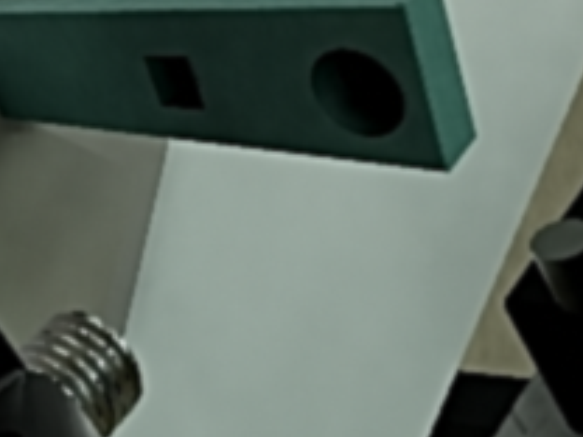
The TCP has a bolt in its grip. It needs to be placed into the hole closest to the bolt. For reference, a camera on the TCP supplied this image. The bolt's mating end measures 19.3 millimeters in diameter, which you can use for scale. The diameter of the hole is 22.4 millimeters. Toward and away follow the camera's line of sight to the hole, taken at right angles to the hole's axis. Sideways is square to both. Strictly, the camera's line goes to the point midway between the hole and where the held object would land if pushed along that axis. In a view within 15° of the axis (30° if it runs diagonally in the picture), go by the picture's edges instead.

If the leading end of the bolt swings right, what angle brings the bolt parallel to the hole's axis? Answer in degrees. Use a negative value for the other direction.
1
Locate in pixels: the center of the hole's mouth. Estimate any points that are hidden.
x=355, y=93
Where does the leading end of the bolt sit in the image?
x=100, y=354
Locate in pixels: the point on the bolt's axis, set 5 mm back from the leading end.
x=81, y=375
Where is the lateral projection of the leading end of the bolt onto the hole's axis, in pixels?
x=102, y=357
